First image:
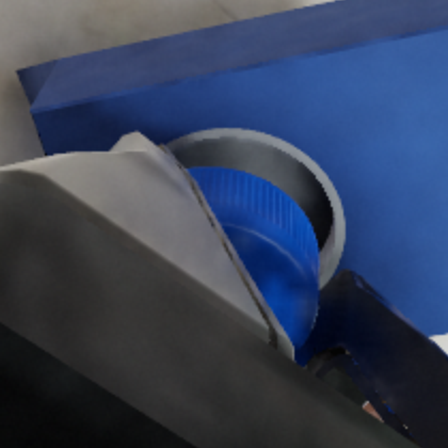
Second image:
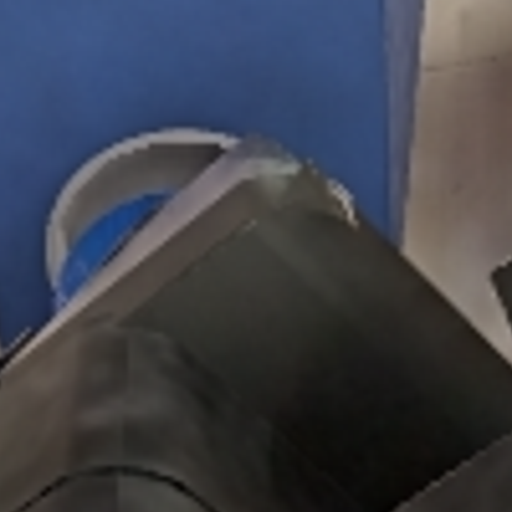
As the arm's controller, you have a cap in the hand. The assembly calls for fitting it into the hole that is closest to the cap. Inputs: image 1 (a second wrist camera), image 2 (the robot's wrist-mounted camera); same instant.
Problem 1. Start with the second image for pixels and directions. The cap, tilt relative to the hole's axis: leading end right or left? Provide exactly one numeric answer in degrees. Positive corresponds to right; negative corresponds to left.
-2
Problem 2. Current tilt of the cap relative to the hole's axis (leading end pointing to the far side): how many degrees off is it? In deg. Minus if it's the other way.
1
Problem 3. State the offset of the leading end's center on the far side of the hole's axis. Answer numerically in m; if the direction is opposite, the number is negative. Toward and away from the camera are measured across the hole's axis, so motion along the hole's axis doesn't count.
0.0022
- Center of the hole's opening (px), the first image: (230, 231)
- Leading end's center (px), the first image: (212, 259)
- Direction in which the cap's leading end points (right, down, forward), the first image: [0.05, -0.46, 0.89]
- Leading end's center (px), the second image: (185, 304)
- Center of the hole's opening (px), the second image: (185, 255)
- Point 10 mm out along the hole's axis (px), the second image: (183, 303)
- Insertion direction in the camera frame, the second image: [0.04, -0.42, 0.91]
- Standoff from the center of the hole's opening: 0.0069 m
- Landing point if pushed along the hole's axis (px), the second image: (186, 271)
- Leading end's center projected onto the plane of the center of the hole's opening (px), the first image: (215, 234)
